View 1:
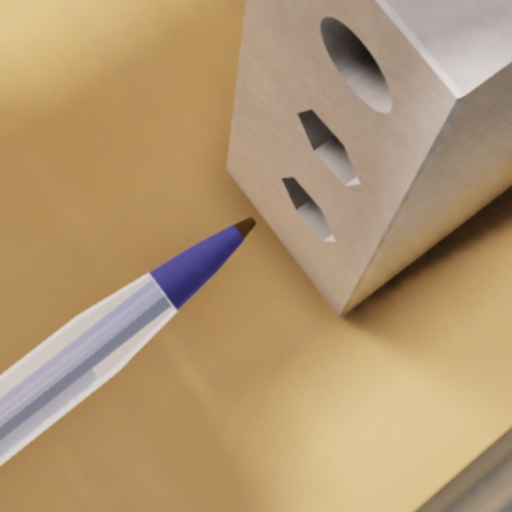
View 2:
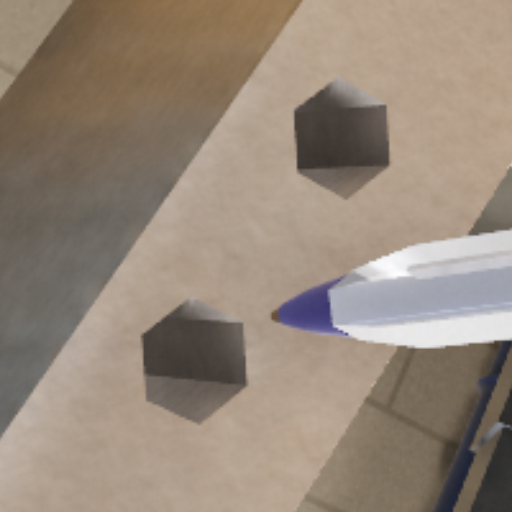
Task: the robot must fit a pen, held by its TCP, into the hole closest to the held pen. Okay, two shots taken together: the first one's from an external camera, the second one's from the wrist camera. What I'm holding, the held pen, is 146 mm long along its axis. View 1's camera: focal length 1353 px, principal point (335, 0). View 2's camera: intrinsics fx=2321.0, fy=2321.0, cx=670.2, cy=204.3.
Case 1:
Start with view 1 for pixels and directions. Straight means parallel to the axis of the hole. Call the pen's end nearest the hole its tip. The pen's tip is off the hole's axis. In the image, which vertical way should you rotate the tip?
Down
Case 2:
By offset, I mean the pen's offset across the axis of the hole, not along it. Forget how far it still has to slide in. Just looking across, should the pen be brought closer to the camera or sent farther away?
closer
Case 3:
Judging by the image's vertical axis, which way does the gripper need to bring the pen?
Up
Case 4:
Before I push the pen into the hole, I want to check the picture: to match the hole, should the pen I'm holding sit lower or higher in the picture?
higher
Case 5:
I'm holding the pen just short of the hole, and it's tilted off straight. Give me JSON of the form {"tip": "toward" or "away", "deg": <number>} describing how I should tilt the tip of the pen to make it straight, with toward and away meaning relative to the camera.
{"tip": "away", "deg": 5}
